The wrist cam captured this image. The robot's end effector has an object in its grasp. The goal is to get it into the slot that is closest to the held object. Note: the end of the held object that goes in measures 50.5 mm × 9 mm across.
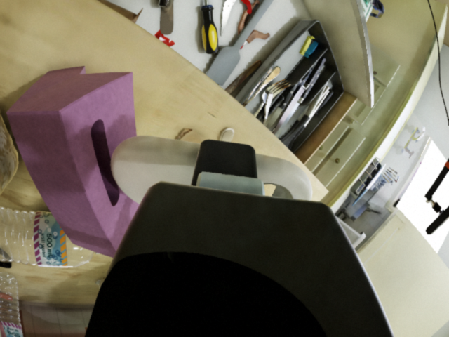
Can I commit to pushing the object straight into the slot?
Not yet. Tilt the object's rear end 3 degrees toward the top of the picture, pivoting on its leading end. Twist it 6 degrees clockwise, as seen from its rear end. Move the object 5 mm to the near side. Then push it straight in.
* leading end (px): (113, 170)
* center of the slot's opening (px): (106, 168)
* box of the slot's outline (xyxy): [91, 120, 119, 206]
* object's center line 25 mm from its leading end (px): (154, 179)
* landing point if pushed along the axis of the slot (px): (110, 170)
